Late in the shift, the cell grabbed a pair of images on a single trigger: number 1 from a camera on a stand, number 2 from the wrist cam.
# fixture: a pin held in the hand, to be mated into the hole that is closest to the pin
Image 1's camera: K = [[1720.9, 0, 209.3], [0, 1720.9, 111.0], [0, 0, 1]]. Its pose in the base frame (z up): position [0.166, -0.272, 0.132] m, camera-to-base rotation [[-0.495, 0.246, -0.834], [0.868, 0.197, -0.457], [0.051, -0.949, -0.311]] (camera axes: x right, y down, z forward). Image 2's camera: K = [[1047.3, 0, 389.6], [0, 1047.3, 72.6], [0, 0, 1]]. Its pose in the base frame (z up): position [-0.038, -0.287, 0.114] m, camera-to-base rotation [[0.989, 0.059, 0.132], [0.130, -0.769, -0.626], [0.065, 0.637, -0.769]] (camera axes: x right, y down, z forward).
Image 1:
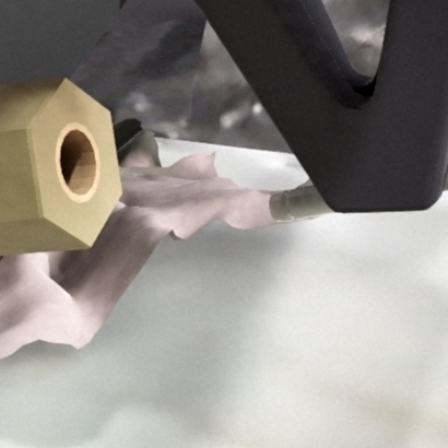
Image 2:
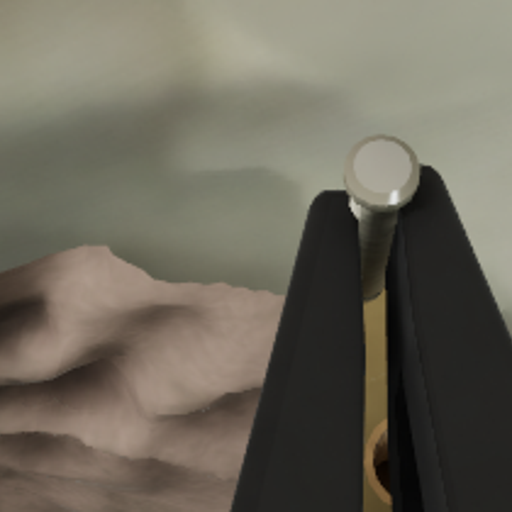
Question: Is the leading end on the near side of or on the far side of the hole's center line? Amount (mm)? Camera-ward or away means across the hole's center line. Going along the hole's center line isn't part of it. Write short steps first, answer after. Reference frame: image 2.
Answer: Image 2: leading end at [363, 285], hole at [413, 460]
Image 1: leading end at [275, 208], hole at [78, 162]
Let g be the gap along the axis, d the offset away from image 2's camera, and s the offset to the right in image 2
s ≈ -9.5 mm
In image 2 it looks 12.6 mm out along the axis: 0.25 g + 0.96 d + 0.15 s = 12.6
In image 1 it looks 25.3 mm out along the axis: 0.84 g - 0.04 d - 0.54 s = 25.3
Solving: g = 24.4 mm, d = 8.3 mm
So: 8.3 mm to the far side
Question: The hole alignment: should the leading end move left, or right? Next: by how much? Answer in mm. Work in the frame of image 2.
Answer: 9.5 mm right
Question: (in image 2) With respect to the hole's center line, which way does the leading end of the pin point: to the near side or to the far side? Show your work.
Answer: Leading end at [363, 285]
20 mm back along its center line: [375, 212]
If it were straight, that would be at [378, 190]
The difference has a component of 21.3 px to the near side
At about 11.21 px/mm, that's 21.3 / 11.21 = 1.9 mm
Its back end leans asin(1.9 / 20) = 5° that way, so its leading end points to the far side
So: Far side
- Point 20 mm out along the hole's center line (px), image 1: [207, 148]
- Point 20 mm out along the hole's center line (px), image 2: [434, 408]
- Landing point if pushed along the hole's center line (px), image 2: [350, 365]
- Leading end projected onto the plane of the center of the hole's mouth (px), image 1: [119, 222]
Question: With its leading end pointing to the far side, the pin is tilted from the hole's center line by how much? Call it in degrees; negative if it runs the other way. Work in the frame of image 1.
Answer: 1
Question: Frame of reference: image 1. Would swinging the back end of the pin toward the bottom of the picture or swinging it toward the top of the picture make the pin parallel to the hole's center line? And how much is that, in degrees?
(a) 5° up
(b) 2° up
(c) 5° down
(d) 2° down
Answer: c
